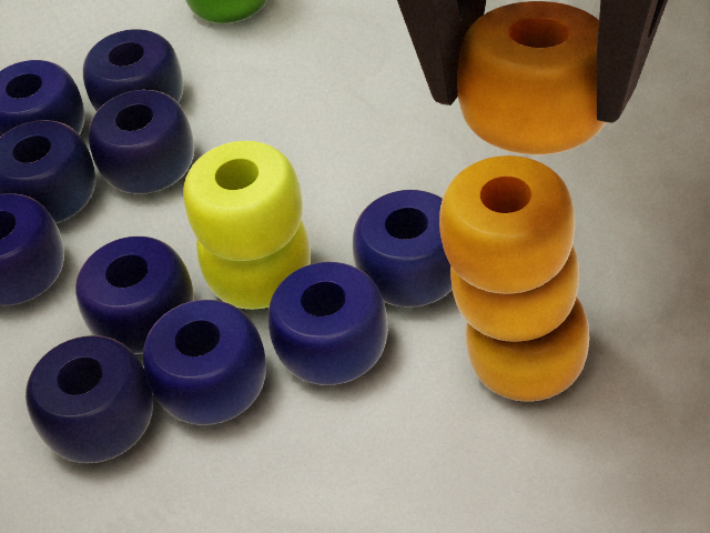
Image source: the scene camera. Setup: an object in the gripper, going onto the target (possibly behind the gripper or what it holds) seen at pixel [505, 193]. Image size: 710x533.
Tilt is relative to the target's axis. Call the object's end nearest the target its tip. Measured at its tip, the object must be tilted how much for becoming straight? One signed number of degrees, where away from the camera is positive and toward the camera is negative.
+9°
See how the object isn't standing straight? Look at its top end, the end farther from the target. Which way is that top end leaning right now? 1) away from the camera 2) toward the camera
1
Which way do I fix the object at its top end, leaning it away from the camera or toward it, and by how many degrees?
Toward the camera, 9°
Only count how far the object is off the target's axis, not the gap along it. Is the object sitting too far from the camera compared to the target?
No
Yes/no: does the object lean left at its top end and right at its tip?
no
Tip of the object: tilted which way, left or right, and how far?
3° to the left
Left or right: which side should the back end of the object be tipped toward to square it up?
Left
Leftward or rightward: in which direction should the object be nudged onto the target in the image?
Leftward
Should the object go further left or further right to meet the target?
left
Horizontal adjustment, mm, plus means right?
-6 mm
